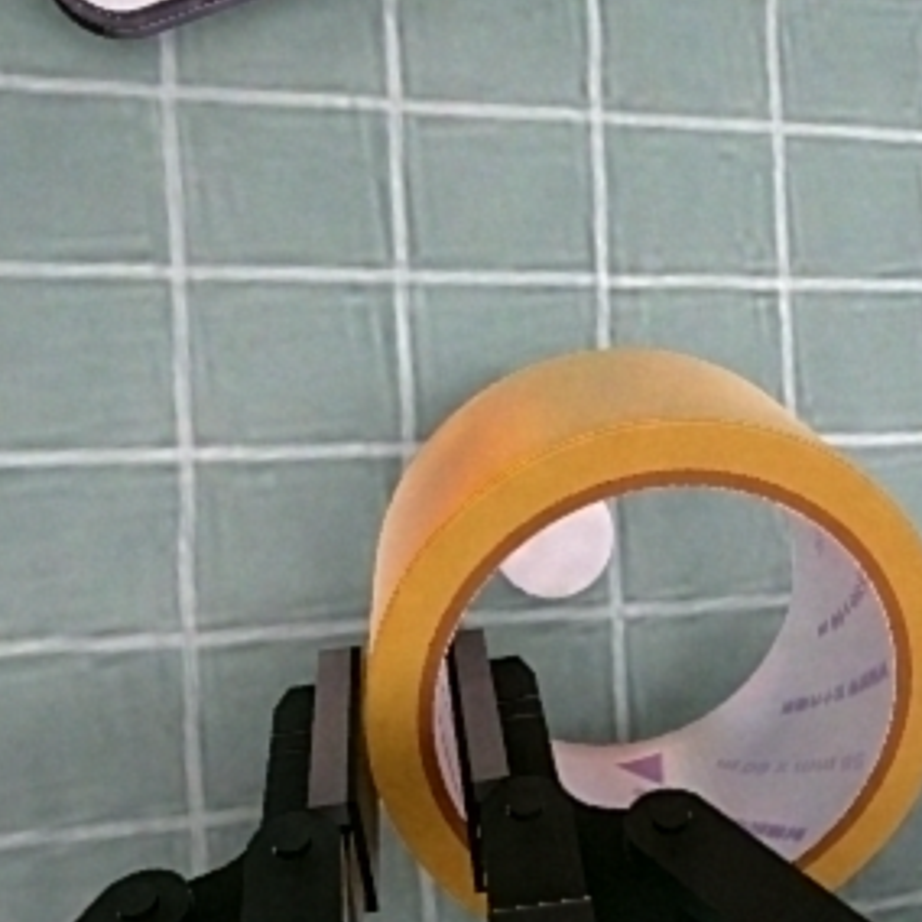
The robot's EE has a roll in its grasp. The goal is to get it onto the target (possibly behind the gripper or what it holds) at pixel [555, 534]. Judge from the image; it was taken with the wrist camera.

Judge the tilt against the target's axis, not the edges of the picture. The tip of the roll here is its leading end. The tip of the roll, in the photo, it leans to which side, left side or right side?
right
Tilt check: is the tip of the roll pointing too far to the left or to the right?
right
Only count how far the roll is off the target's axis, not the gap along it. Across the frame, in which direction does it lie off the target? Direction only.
right
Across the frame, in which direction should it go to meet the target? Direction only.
left
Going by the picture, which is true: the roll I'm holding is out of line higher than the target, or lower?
lower
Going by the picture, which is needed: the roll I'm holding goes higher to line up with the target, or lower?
higher
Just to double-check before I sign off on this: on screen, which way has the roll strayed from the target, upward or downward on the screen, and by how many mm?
Downward, 9 mm
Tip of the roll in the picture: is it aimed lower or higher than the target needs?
higher
